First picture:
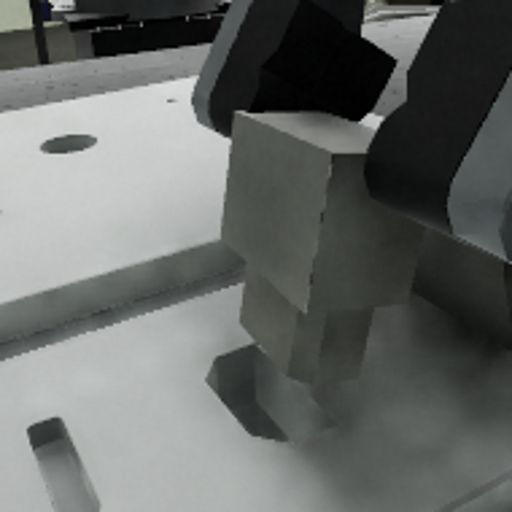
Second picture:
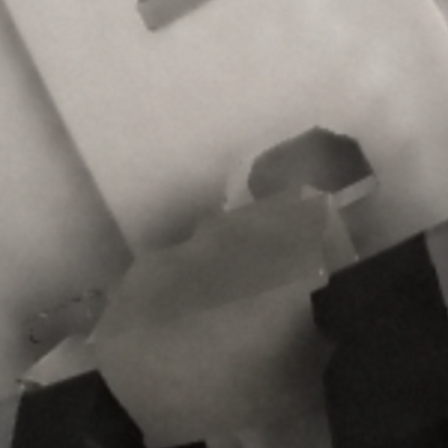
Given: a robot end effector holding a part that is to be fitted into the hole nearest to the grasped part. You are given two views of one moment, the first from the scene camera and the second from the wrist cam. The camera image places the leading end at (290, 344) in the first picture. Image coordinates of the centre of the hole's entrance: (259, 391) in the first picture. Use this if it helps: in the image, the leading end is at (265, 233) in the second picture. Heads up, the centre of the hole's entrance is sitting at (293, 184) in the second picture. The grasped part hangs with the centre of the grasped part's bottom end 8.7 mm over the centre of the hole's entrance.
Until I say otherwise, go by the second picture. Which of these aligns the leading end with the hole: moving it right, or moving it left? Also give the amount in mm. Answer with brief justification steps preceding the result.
Leading end at (265, 233), hole at (293, 184)
Gap along the axis ≈ 8.7 mm
Pushed straight in, it lands at (281, 212)
Its miss has a component of 11.2 px left
Scale that way ≈ 8.06 px/mm
Offset = 11.2 / 8.06 = 1.4 mm
Final answer: 1.4 mm right
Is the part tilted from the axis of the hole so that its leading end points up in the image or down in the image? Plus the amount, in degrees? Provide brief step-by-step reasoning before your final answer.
Leading end at (265, 233)
20 mm back along its center line: (239, 331)
If it were straight, that would be at (211, 301)
The difference has a component of 29.0 px down in the image
At about 10.3 px/mm, that's 29.0 / 10.3 = 2.8 mm
Its back end leans asin(2.8 / 20) = 8° that way, so its leading end points up in the image
Final answer: 8 degrees up
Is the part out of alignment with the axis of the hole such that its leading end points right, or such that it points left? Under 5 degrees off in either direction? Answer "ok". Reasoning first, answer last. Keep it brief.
Leading end at (265, 233)
20 mm back along its center line: (239, 331)
If it were straight, that would be at (211, 301)
The difference has a component of 26.9 px right
At about 11.1 px/mm, that's 26.9 / 11.1 = 2.4 mm
Its back end leans asin(2.4 / 20) = 7° that way, so its leading end points left
Final answer: Left
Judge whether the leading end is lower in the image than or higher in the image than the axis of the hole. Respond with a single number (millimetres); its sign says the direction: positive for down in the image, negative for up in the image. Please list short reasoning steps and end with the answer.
Leading end at (265, 233), hole at (293, 184)
Gap along the axis ≈ 8.7 mm
Pushed straight in, it lands at (281, 212)
Its miss has a component of 29.1 px down in the image
Scale that way ≈ 7.91 px/mm
Offset = 29.1 / 7.91 = 3.7 mm
Final answer: 3.7
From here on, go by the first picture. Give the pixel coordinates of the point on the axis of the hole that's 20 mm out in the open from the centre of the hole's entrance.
(259, 258)
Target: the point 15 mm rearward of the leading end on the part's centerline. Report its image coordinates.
(310, 228)
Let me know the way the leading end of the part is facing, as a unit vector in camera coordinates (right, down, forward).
[-0.07, 0.93, 0.36]
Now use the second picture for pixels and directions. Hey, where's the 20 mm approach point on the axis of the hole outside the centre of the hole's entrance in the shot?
(252, 233)
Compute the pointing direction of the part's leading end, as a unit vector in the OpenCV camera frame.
[0.18, -0.26, 0.95]
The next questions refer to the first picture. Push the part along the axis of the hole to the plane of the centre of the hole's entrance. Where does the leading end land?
(289, 399)
